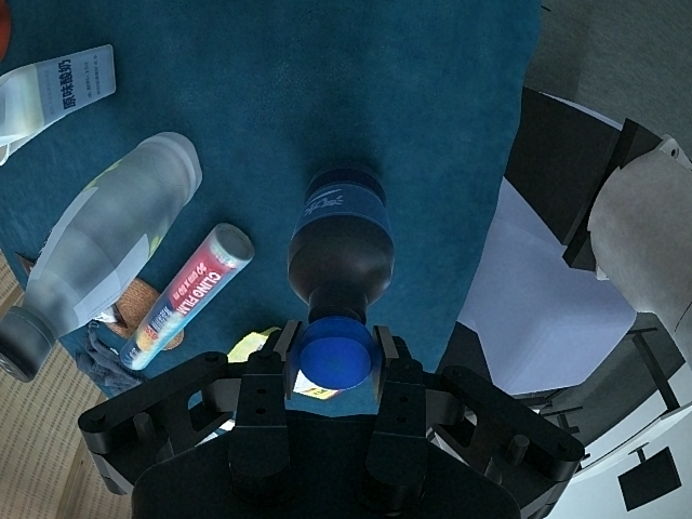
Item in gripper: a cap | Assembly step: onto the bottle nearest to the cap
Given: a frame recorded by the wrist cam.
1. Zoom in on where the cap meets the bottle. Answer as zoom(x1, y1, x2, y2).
zoom(260, 280, 380, 400)
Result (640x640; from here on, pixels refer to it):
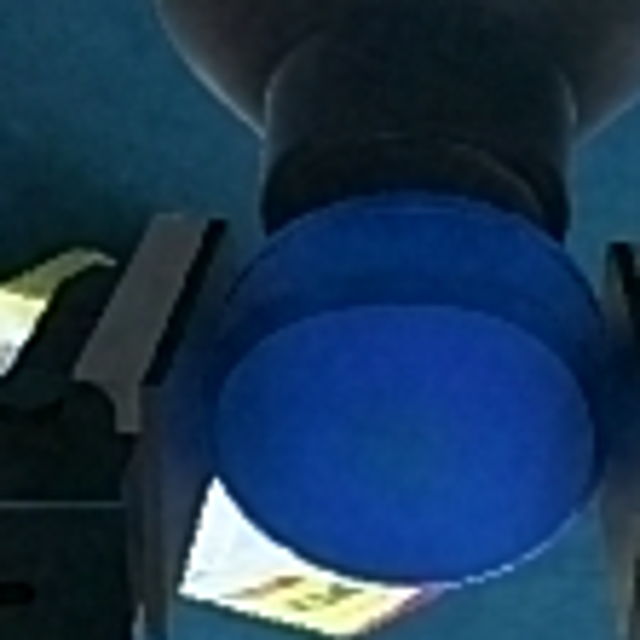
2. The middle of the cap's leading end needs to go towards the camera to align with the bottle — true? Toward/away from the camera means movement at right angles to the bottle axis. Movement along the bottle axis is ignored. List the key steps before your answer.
Leading end at (412, 352), bottle at (414, 235)
Gap along the axis ≈ 7.9 mm
Pushed straight on, it lands at (414, 283)
Its miss has a component of 47.8 px away from the camera
Scale that way ≈ 6.98 px/mm
Offset = 47.8 / 6.98 = 6.8 mm
=> Yes
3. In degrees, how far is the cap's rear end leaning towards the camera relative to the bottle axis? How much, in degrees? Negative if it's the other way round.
+22
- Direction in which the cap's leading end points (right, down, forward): [0.00, -0.29, 0.96]
